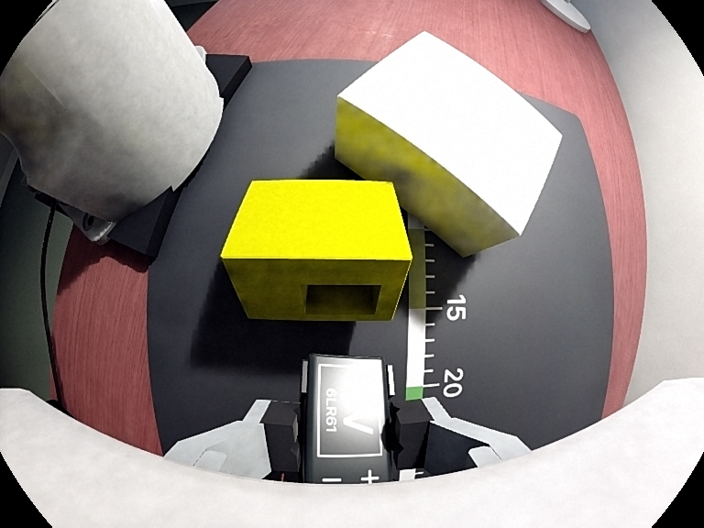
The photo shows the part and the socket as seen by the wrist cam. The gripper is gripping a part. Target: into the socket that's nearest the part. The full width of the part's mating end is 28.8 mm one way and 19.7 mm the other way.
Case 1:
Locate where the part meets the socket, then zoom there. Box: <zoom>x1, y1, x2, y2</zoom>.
<zoom>130, 188, 470, 528</zoom>
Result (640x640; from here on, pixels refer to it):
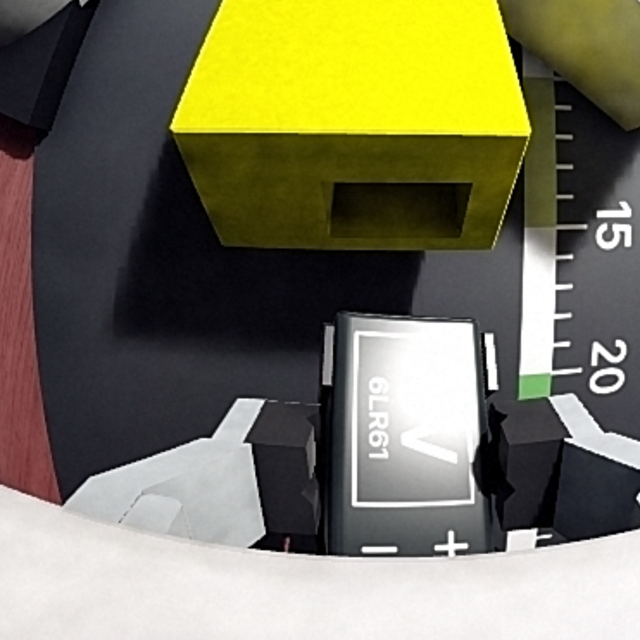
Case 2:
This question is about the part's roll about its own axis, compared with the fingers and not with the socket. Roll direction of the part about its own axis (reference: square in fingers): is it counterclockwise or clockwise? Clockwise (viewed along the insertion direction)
Clockwise
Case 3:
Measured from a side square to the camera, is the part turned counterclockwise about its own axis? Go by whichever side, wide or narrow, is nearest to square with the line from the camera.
No
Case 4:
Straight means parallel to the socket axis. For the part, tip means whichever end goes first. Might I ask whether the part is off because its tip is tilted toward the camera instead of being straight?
Yes
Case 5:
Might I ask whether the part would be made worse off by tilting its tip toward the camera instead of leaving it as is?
Yes
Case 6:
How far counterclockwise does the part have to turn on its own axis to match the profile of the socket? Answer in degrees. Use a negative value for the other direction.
+9
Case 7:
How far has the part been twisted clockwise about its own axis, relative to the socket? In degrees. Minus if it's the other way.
+9
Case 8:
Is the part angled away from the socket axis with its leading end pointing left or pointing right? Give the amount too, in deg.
1° right
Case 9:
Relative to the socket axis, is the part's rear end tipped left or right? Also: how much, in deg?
1° left
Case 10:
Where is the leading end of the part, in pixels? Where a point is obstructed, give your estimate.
(400, 325)
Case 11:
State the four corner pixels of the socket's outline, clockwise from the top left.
(320, 181), (472, 182), (460, 238), (329, 237)
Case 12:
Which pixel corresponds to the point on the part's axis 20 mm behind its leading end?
(401, 429)
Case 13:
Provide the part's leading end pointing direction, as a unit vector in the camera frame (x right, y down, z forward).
[-0.02, -0.78, 0.63]
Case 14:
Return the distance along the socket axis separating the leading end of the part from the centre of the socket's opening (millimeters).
26.0
